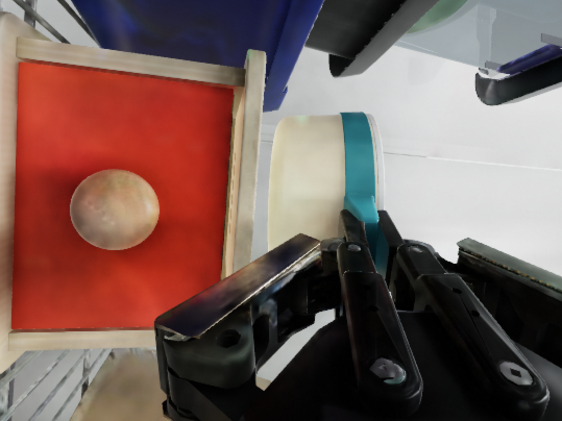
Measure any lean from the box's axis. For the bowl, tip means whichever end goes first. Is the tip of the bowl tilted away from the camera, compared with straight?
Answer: Yes
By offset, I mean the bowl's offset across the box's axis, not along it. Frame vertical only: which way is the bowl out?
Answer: Toward the bottom
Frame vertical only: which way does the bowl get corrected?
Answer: Toward the top
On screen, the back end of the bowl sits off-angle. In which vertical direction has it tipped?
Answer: Up
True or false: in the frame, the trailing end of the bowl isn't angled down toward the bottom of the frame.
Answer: True
